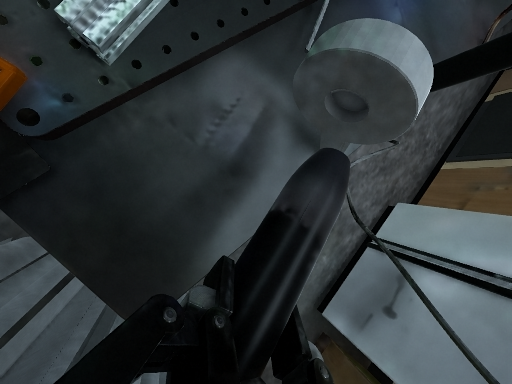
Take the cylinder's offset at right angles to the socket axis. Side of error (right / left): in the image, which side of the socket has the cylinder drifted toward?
Right

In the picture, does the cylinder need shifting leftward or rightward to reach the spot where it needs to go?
It needs shifting leftward.

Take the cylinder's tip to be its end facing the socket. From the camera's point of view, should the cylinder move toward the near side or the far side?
Toward the near side.

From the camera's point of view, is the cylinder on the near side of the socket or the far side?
The far side.

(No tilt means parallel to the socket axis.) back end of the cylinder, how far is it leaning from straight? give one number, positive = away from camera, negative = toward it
-10.4°
